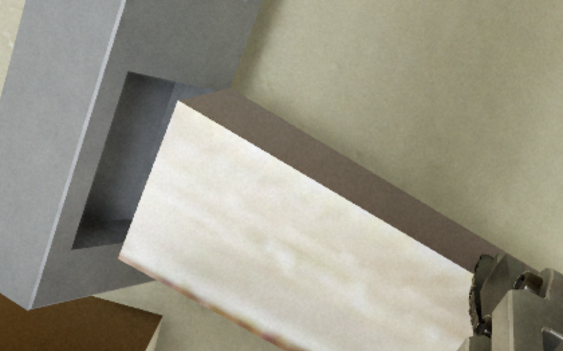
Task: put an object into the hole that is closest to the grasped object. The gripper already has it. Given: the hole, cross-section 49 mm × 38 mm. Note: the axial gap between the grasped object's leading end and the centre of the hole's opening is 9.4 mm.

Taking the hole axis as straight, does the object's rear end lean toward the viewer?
no
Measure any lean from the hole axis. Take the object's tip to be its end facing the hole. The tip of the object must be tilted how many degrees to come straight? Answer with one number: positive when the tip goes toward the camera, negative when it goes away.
-14°
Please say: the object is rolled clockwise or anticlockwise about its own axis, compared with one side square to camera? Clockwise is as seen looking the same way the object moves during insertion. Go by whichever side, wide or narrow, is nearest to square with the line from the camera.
anticlockwise
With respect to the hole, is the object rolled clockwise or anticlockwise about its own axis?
anticlockwise
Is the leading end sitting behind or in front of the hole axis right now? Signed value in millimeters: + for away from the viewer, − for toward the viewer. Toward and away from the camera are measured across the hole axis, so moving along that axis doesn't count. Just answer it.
-2
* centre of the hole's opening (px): [146, 165]
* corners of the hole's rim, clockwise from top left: [127, 71], [214, 90], [159, 237], [70, 249]
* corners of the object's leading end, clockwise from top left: [178, 100], [230, 87], [174, 223], [118, 258]
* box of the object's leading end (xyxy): [118, 87, 230, 258]
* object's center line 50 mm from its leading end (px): [336, 262]
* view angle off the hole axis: 58°
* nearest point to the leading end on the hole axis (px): [173, 182]
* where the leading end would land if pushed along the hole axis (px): [148, 154]
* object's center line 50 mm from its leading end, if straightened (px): [329, 260]
